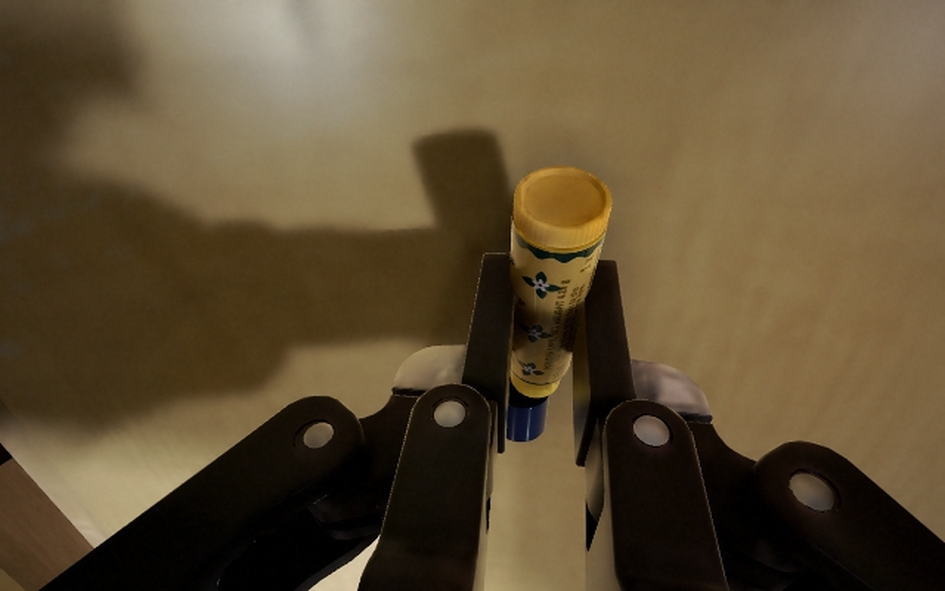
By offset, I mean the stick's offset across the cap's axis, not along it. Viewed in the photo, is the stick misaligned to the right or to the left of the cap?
Right

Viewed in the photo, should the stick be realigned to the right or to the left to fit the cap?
Left

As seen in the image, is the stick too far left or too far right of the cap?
Too far right

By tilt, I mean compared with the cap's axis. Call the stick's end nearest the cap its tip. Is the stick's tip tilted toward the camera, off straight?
No.
